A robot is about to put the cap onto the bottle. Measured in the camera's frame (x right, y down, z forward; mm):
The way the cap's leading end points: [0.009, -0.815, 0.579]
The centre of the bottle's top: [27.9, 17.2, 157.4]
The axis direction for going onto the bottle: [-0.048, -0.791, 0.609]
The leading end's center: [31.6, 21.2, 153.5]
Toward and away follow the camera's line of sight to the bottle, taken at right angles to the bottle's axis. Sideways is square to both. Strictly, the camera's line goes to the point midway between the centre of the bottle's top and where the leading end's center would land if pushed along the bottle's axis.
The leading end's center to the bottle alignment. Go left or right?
left
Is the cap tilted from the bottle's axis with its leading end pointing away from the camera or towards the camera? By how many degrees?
towards, 1°
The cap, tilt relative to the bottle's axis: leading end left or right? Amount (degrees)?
right, 4°
